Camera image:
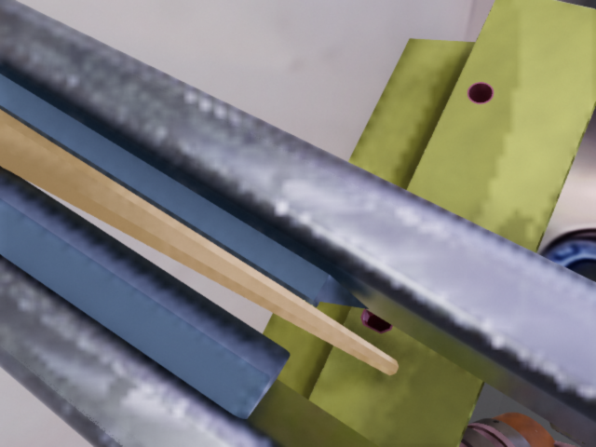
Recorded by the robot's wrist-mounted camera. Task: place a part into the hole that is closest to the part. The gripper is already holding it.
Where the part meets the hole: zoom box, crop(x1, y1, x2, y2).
crop(280, 217, 510, 447)
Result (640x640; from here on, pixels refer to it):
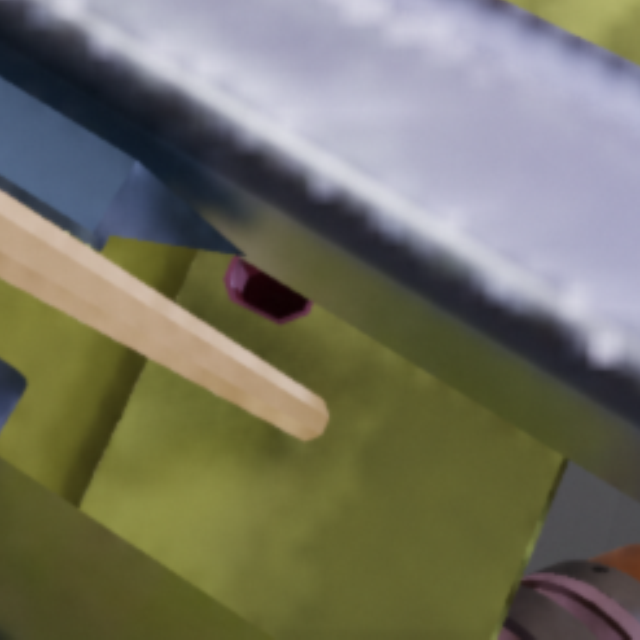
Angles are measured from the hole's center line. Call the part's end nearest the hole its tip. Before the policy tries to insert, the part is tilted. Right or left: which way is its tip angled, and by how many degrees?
Right, 24 degrees
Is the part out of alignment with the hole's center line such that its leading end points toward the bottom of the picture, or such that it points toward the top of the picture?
down
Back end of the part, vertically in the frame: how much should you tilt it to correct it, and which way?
15°, down
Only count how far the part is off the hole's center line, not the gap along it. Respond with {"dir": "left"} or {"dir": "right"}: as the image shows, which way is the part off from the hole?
{"dir": "right"}
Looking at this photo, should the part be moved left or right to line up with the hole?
It should be moved left.
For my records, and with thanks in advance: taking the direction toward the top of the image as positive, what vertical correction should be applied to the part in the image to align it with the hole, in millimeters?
+13 mm
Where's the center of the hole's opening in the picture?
(273, 279)
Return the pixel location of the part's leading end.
(303, 415)
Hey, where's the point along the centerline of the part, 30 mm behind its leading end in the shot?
(137, 317)
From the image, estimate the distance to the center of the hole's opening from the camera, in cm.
13.3 cm
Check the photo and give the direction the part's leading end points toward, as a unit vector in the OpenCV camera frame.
[0.58, 0.47, 0.67]
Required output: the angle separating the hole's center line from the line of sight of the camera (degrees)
6 deg
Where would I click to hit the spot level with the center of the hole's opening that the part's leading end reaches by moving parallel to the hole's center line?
(303, 414)
